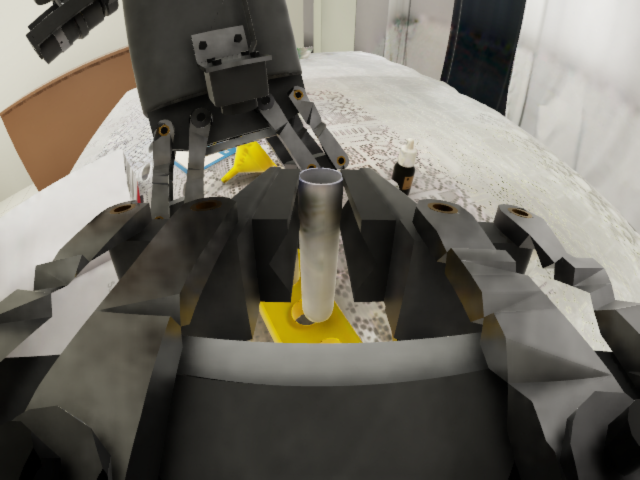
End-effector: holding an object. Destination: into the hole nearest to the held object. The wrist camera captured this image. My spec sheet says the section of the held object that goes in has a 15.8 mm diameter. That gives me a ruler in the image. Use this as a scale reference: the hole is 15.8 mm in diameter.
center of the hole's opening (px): [306, 311]
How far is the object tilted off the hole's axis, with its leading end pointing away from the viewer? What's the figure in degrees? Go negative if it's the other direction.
-12.6
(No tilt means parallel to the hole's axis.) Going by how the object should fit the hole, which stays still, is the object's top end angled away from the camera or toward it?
The top end is angled 12.6 degrees away from the camera.
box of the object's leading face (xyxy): [305, 304, 330, 324]
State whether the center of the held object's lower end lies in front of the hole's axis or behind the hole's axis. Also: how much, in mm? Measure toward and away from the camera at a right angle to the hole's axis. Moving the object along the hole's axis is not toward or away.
in front, 4.3 mm
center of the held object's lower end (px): [317, 314]
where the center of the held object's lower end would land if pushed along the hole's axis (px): [317, 318]
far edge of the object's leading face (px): [317, 304]
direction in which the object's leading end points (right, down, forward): [-0.02, 0.82, 0.58]
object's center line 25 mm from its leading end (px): [318, 279]
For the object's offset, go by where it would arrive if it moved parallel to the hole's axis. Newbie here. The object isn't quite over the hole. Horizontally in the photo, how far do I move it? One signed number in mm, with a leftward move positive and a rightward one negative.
+5.8 mm
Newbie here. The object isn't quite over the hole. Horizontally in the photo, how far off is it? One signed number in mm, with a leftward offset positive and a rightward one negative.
-5.8 mm
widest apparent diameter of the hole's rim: 29 px
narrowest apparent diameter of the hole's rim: 25 px
